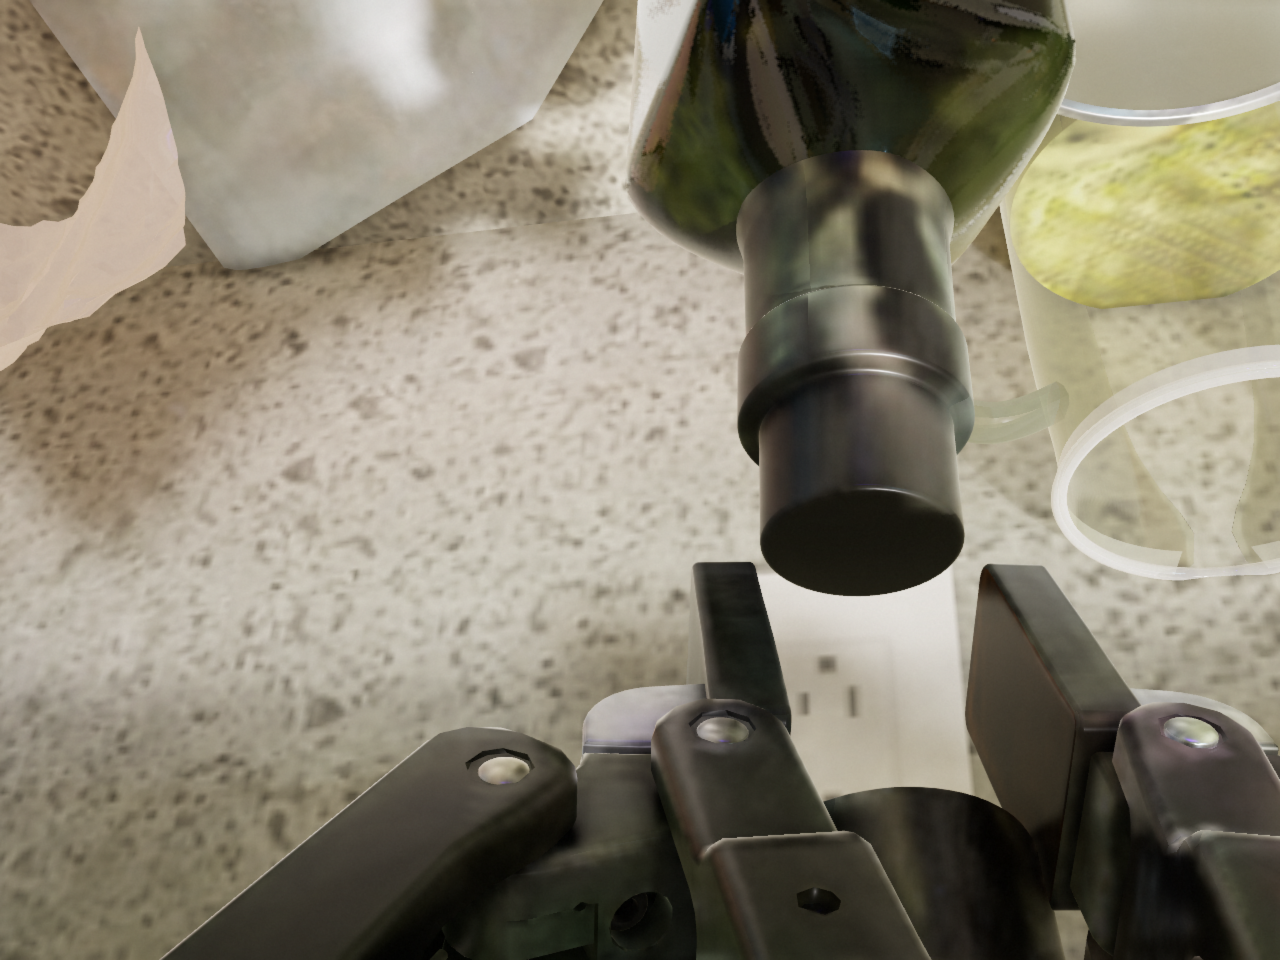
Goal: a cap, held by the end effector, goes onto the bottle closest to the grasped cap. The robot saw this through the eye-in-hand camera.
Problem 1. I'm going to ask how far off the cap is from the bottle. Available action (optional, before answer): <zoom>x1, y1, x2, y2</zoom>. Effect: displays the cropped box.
<zoom>480, 170, 1270, 960</zoom>
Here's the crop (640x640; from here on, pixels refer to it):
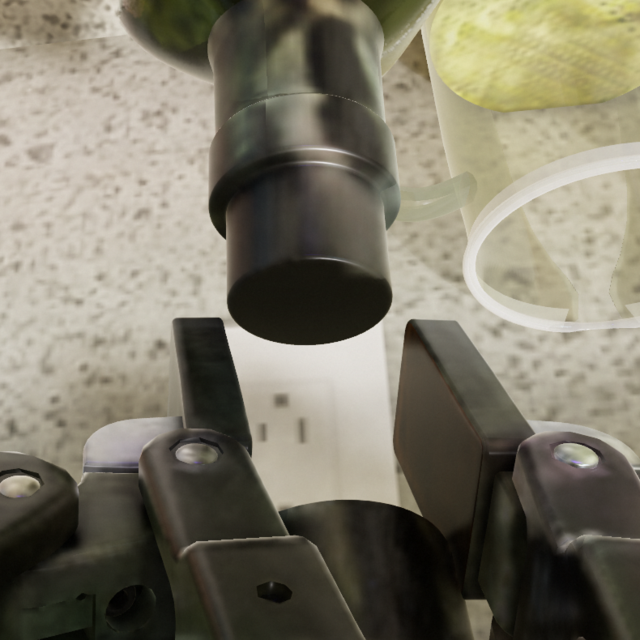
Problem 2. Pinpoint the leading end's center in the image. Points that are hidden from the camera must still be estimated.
[332, 563]
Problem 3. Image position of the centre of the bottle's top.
[309, 305]
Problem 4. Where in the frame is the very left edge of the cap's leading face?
[215, 573]
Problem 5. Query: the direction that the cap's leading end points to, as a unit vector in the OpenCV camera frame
[-0.01, -0.69, 0.72]
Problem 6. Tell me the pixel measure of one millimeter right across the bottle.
6.7
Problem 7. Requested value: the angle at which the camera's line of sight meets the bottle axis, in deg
58 degrees
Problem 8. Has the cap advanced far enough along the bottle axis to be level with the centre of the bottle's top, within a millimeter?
No
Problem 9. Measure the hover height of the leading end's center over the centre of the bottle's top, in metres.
0.041 m
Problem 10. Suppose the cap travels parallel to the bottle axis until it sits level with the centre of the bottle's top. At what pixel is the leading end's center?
[315, 291]
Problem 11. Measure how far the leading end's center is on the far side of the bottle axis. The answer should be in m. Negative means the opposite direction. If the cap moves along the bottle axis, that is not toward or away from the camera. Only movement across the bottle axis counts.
-0.004
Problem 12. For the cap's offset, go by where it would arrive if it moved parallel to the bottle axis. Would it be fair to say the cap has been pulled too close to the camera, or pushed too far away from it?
pulled
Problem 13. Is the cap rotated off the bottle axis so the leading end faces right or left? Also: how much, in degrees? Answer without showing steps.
Left, 4 degrees
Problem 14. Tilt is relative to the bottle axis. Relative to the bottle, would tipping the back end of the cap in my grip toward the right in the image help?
No
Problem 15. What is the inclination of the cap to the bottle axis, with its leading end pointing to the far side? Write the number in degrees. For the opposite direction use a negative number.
+11
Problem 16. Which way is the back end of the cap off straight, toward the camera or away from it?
Toward the camera, by 11°.
